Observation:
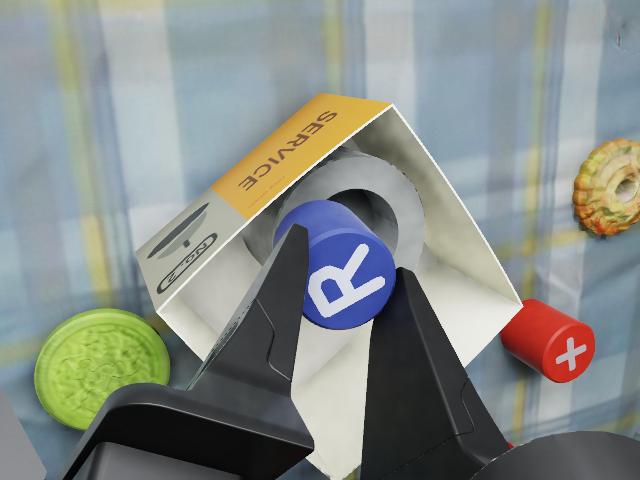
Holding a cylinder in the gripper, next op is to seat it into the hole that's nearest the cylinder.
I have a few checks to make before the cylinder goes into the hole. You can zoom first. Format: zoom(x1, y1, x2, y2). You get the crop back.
zoom(160, 50, 490, 380)
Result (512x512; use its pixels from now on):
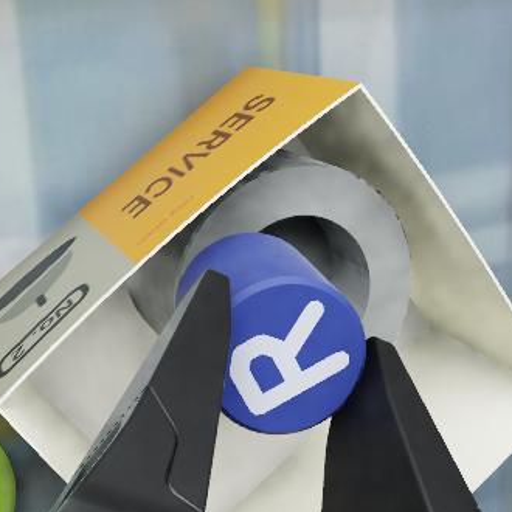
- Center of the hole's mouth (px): [299, 293]
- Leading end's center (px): [246, 302]
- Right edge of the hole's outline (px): [370, 285]
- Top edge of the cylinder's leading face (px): [247, 230]
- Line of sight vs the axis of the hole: 29 degrees
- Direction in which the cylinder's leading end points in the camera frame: [-0.22, -0.32, 0.92]
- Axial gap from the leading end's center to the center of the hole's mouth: 5.6 mm
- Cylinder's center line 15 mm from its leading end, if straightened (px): [277, 325]
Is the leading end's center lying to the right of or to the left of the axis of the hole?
Left
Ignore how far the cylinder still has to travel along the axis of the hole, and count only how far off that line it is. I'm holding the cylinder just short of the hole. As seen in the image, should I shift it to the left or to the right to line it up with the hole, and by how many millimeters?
To the right, 13.5 mm
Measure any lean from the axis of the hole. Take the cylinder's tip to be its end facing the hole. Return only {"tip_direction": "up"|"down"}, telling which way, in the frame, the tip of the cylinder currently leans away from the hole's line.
{"tip_direction": "up"}
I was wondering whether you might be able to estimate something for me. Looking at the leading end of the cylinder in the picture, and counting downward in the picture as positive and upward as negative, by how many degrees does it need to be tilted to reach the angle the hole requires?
+3°
